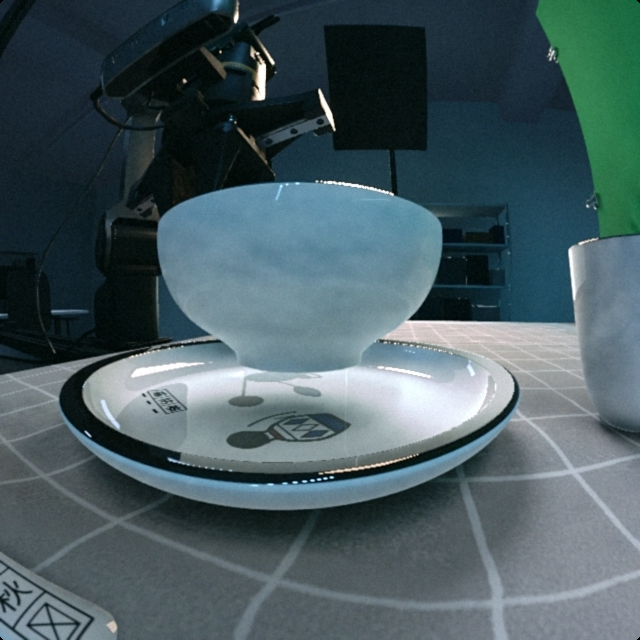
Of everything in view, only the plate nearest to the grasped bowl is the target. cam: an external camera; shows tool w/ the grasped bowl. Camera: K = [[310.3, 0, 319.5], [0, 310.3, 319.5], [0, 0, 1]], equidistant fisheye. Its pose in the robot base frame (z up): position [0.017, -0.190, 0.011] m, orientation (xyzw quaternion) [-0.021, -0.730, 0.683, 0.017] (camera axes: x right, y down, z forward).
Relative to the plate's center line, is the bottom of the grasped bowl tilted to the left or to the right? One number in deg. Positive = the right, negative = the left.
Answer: -1
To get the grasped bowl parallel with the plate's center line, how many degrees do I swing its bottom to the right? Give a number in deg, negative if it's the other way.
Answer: 1
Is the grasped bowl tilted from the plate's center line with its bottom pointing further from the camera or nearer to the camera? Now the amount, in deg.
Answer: nearer, 1°
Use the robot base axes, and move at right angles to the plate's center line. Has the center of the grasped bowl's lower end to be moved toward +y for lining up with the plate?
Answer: no
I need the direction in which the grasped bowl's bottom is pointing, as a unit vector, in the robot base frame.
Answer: [0.01, 0.02, -1.00]
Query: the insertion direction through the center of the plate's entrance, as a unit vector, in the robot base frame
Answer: [0.00, 0.00, -1.00]
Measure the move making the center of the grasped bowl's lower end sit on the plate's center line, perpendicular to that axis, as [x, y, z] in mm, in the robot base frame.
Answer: [5.9, -9.7, 0.0]
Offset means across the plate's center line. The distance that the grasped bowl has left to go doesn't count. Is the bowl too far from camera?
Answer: No
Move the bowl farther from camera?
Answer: Yes
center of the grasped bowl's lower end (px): [299, 360]
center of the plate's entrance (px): [286, 361]
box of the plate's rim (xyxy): [73, 337, 503, 461]
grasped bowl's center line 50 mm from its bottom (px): [300, 239]
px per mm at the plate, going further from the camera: 0.4
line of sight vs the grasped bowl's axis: 80°
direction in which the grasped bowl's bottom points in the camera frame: [-0.01, 1.00, 0.04]
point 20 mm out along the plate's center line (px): [285, 316]
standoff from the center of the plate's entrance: 0.0021 m
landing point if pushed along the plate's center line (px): [299, 365]
